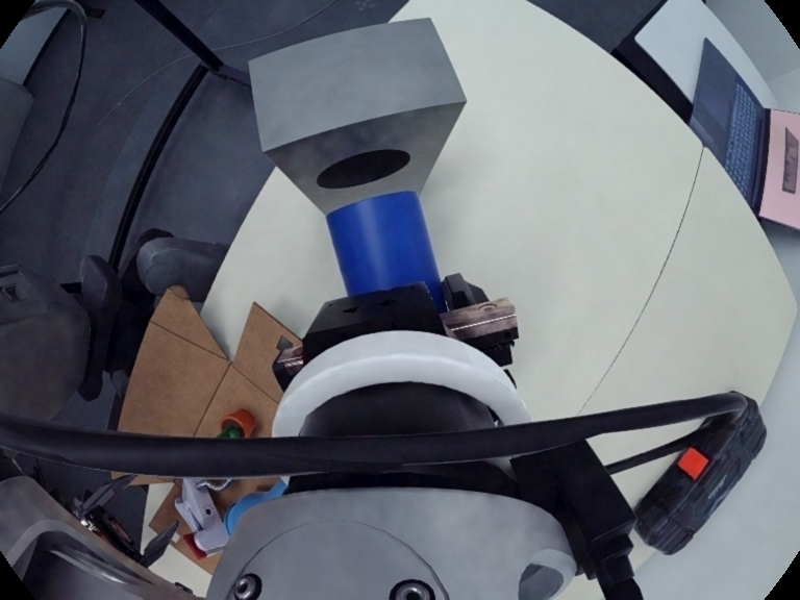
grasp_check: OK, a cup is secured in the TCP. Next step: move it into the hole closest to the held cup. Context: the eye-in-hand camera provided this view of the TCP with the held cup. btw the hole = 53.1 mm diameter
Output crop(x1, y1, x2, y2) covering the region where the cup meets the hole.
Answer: crop(280, 130, 480, 330)
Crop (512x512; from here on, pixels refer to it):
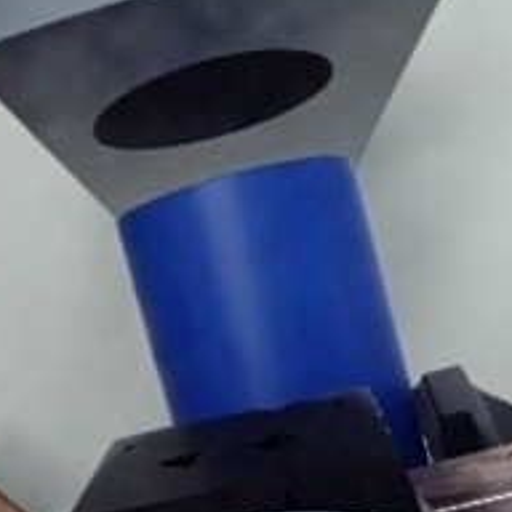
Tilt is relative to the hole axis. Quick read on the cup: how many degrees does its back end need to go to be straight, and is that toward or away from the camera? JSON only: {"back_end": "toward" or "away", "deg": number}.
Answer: {"back_end": "toward", "deg": 5}
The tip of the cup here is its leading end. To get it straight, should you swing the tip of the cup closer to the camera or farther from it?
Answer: farther
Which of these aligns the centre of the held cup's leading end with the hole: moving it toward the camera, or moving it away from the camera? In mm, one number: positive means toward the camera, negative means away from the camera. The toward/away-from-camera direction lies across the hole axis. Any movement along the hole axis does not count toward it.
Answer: -4.6
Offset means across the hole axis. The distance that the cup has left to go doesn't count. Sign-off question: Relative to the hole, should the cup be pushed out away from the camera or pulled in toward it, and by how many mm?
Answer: Out away from the camera, 4.6 mm
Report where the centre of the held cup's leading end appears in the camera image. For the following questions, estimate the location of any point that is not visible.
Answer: (234,190)
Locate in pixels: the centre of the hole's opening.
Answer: (213,103)
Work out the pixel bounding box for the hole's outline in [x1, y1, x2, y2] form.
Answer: [92, 49, 333, 149]
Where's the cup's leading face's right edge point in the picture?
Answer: (352,160)
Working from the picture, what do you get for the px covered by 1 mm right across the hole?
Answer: 4.7
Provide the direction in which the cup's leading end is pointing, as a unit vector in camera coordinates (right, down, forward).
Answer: [-0.25, -0.95, -0.18]
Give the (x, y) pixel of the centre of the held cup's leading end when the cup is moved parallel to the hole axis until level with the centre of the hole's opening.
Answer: (208,98)
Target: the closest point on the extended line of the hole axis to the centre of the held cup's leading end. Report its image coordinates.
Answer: (239,193)
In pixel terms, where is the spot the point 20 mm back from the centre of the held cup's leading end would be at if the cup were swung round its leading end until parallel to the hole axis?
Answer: (260,282)
